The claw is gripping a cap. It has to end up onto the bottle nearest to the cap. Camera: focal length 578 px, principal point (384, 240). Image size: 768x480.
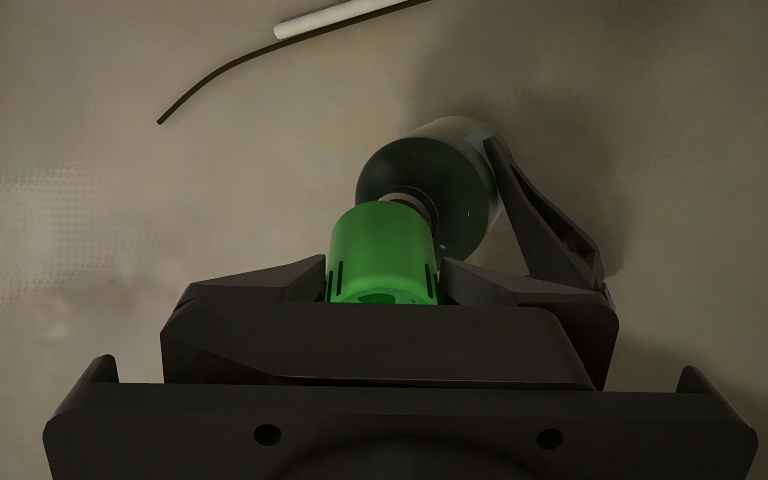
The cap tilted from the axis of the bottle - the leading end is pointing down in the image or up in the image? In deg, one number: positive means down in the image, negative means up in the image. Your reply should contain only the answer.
-15.7
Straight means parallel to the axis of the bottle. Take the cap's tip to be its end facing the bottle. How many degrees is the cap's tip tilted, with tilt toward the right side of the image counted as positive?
-20.1°
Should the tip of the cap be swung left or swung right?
It should be swung right.
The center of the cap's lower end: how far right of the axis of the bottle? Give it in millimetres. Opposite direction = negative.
0.1
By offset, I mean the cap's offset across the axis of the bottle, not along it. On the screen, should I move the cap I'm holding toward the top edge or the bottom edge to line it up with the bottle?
top
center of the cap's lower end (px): (381, 243)
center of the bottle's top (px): (399, 225)
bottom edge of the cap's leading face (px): (381, 283)
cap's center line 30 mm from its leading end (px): (382, 298)
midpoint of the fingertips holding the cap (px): (382, 274)
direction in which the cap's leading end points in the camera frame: [-0.01, -0.57, 0.82]
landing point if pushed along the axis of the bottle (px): (399, 227)
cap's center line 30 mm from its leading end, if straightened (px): (347, 273)
